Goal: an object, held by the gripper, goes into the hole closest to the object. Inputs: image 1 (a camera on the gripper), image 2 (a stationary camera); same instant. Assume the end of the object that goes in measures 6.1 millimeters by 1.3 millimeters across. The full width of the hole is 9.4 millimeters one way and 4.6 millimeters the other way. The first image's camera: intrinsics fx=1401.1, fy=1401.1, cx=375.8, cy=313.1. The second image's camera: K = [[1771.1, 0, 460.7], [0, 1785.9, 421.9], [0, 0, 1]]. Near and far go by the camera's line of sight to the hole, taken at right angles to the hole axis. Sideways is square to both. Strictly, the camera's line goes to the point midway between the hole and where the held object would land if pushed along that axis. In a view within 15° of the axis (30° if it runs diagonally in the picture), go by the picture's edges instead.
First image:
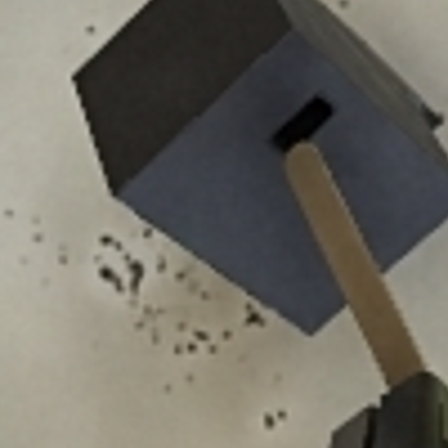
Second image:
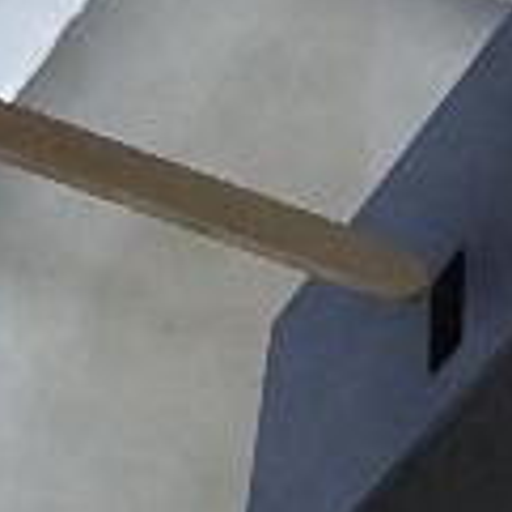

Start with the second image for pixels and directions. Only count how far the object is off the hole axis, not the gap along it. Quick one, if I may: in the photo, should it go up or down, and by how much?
Down, 1.1 mm

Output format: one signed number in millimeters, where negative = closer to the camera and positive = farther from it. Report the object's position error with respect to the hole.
3.0

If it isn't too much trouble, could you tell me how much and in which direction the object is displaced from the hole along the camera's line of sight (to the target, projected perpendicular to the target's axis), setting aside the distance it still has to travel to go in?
3.0 mm away from the camera

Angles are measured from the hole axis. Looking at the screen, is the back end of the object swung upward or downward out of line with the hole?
downward

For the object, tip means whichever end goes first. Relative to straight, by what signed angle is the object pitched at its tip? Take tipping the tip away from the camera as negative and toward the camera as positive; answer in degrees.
+9°
